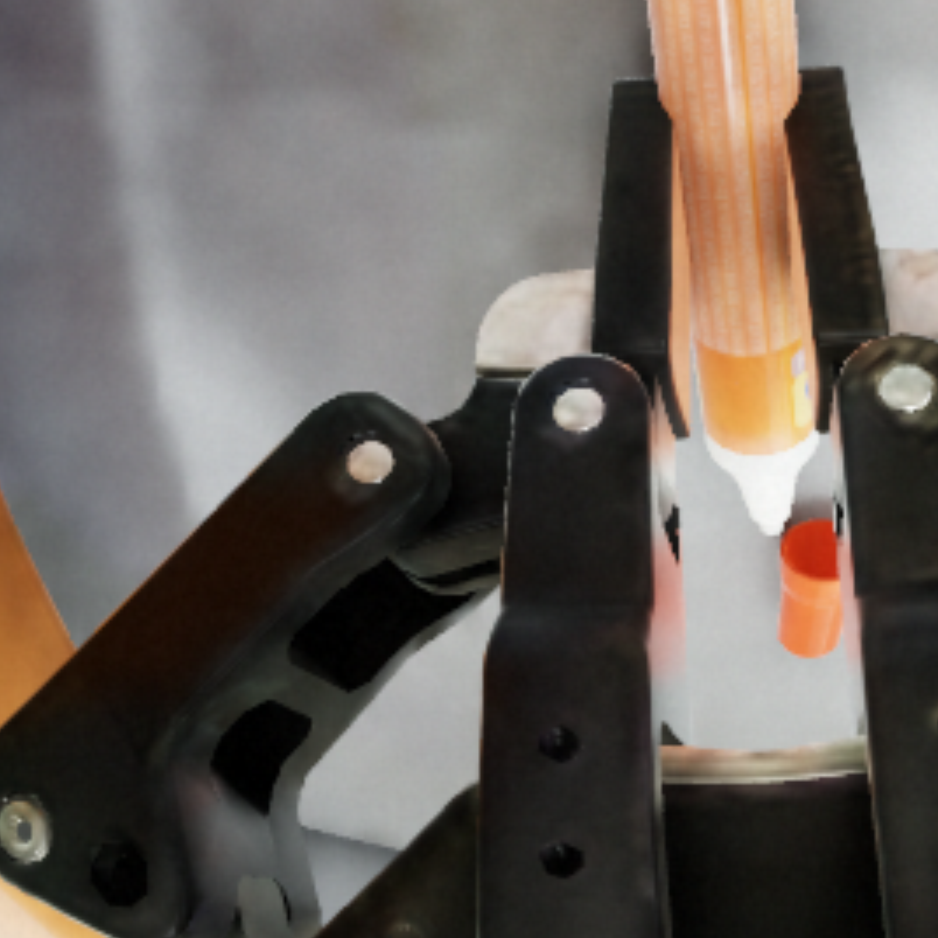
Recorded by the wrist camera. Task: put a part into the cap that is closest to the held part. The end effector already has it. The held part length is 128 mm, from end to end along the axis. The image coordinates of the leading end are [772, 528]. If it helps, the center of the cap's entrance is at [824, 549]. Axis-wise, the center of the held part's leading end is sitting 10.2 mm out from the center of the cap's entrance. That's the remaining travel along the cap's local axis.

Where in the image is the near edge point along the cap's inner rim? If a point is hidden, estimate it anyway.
[820, 578]

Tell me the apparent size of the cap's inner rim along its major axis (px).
77

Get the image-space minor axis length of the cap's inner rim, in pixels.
55

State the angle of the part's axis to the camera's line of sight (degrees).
36

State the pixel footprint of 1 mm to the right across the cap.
6.1

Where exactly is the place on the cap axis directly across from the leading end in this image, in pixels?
[830, 512]

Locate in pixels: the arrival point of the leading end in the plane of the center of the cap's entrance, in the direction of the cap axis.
[767, 566]

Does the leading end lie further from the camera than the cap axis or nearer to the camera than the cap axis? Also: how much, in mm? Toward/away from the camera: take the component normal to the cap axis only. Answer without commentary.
5 mm nearer

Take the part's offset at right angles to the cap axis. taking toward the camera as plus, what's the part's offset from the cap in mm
+5 mm

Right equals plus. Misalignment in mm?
-9 mm

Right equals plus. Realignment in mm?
9 mm

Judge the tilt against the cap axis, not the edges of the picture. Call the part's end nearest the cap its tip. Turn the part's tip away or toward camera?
toward

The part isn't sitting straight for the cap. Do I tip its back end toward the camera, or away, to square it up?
Away

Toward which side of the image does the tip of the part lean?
Right

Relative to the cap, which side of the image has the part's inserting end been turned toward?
Right
